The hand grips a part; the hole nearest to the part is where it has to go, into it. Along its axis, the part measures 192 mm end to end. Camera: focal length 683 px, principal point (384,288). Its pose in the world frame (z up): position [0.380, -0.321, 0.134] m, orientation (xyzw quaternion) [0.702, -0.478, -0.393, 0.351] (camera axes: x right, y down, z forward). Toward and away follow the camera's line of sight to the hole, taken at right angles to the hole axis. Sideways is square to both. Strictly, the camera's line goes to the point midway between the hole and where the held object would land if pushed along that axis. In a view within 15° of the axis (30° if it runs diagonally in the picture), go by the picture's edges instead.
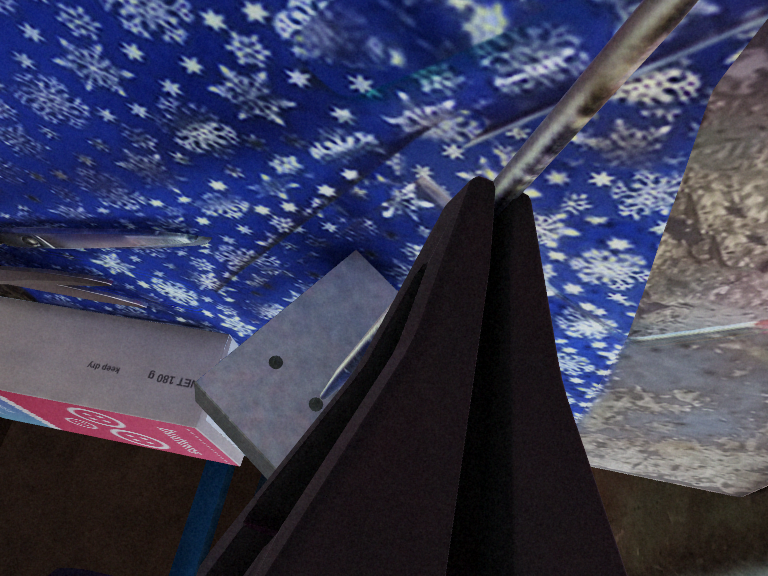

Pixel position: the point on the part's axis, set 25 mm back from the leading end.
(340,378)
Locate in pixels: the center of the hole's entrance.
(315,404)
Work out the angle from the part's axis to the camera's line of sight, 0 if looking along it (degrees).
18
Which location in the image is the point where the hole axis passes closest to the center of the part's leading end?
(324,389)
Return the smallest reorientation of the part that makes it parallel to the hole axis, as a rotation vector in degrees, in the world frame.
[0, 0, 3]
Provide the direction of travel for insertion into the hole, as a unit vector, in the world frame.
[-1.00, 0.00, 0.00]
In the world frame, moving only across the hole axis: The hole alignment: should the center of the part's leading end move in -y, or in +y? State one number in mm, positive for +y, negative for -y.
0.1
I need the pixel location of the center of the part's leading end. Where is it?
(322,397)
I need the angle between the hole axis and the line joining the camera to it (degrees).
16
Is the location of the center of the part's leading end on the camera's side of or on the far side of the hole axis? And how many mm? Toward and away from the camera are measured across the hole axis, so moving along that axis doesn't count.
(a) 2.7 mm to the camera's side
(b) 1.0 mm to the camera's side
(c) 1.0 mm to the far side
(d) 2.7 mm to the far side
a
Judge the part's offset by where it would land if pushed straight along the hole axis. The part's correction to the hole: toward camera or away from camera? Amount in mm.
Away from camera, 2.7 mm.
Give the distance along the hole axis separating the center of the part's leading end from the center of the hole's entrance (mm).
20.1
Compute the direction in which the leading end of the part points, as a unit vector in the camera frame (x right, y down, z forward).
[-0.29, 0.38, 0.88]
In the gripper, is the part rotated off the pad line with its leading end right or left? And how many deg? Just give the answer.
0 deg
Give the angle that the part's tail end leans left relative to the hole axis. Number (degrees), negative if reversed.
-3
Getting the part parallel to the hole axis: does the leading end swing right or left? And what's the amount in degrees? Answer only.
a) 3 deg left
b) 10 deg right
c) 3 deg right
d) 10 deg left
c
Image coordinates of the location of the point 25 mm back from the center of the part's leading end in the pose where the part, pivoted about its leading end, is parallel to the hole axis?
(335,376)
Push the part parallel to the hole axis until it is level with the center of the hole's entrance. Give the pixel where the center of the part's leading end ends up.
(314,411)
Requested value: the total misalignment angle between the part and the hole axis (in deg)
3
